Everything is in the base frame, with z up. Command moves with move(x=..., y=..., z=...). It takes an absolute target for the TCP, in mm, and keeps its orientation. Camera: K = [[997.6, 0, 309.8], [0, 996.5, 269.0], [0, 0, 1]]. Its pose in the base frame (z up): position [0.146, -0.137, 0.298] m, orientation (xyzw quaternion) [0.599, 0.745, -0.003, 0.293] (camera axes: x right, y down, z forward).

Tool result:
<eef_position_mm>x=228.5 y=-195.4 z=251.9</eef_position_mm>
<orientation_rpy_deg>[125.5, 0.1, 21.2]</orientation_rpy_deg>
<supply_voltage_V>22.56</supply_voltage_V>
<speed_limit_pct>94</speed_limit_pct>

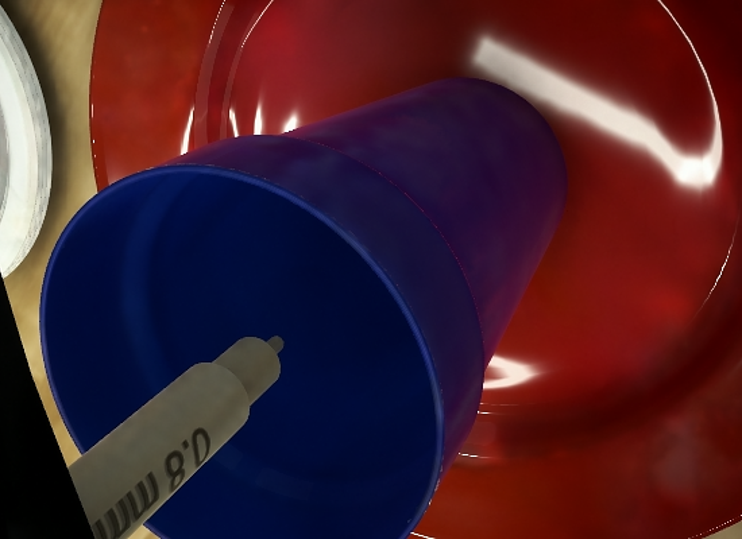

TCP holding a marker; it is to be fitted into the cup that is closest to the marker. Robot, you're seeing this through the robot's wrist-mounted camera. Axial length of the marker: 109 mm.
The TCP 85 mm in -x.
move(x=143.5, y=-195.4, z=251.9)
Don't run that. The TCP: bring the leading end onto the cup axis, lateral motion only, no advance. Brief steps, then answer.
Now at x=228.5 y=-195.4 z=251.9
Move by x=22.5 y=-16.3 z=0.0
x: 228.5 + 22.5 = 251.0
y: -195.4 - 16.3 = -211.7
z: 251.9 + 0.0 = 251.9
Answer: move(x=251.0, y=-211.7, z=251.9)
